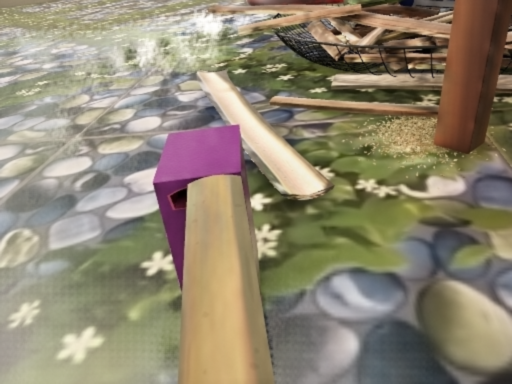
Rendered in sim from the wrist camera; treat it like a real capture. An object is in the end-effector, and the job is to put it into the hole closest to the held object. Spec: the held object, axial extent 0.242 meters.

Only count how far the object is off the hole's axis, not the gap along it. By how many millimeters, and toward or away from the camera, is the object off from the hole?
9.8 mm toward the camera.
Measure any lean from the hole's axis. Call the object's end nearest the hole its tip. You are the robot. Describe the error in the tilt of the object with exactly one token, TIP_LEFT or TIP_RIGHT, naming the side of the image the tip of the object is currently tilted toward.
TIP_LEFT
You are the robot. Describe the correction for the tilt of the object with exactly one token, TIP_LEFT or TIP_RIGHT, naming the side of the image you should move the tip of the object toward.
TIP_RIGHT
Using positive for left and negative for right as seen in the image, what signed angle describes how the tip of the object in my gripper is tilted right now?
3°
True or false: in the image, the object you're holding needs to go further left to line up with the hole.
True
